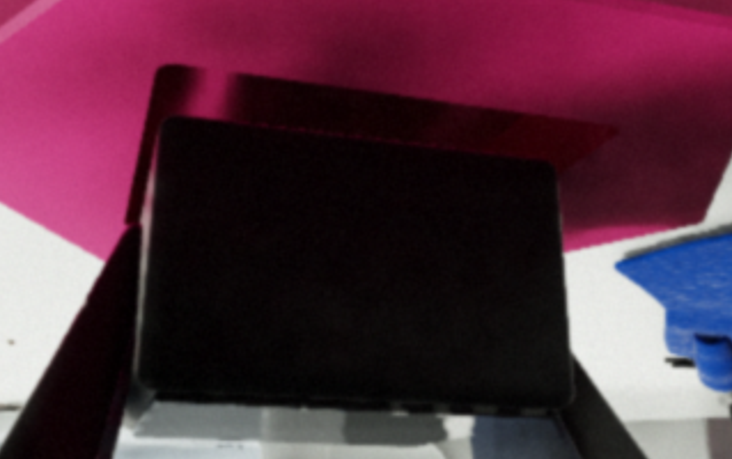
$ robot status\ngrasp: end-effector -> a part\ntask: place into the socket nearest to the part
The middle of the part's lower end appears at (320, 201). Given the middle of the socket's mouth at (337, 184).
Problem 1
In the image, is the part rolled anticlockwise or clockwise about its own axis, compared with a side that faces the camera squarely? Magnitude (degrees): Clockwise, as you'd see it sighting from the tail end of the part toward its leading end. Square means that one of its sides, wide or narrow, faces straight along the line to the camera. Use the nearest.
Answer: 14° clockwise

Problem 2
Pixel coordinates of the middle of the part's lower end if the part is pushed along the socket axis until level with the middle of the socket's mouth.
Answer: (320, 198)

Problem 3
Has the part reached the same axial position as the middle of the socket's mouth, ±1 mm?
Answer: yes

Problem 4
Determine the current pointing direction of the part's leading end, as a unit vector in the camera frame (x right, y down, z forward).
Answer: [0.01, -0.94, 0.34]

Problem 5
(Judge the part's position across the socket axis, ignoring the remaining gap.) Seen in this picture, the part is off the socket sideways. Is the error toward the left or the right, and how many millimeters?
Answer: Toward the left, 2.3 mm

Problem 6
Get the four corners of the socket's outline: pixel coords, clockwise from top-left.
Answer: (157, 61), (627, 127), (442, 256), (123, 226)

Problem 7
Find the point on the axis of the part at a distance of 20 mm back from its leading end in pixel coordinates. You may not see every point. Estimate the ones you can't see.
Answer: (317, 344)

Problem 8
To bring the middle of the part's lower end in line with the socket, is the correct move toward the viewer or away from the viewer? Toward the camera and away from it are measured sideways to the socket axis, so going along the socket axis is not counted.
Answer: toward

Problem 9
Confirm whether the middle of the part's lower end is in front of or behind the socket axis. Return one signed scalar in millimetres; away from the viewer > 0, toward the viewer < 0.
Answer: 5.5
